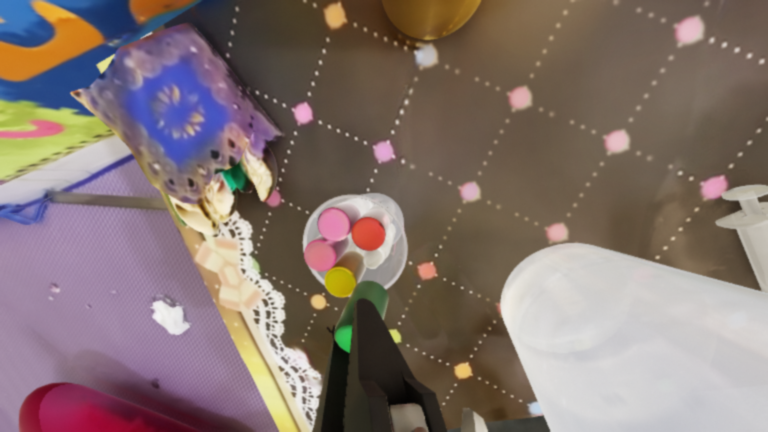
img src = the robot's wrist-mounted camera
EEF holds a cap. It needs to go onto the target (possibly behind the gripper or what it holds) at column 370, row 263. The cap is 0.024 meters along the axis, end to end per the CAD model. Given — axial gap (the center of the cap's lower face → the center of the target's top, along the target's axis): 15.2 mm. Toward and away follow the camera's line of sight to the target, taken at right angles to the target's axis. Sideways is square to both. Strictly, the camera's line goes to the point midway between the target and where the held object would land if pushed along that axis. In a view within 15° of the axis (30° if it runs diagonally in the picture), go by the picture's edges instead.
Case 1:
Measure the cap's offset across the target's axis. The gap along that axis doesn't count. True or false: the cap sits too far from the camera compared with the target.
True
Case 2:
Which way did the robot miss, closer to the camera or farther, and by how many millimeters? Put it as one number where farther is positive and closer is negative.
+7.2 mm
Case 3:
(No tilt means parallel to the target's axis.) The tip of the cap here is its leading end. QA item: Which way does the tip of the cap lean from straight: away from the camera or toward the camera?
The tip leans 12° toward the camera.
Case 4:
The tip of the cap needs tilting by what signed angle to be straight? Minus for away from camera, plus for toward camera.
-12°
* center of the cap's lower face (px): [370, 295]
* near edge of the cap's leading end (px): [376, 282]
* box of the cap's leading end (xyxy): [353, 280, 388, 309]
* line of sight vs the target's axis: 25 deg
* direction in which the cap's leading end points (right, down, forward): [0.19, -0.37, 0.91]
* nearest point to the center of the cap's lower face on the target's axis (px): [364, 276]
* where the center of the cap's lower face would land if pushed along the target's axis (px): [376, 280]
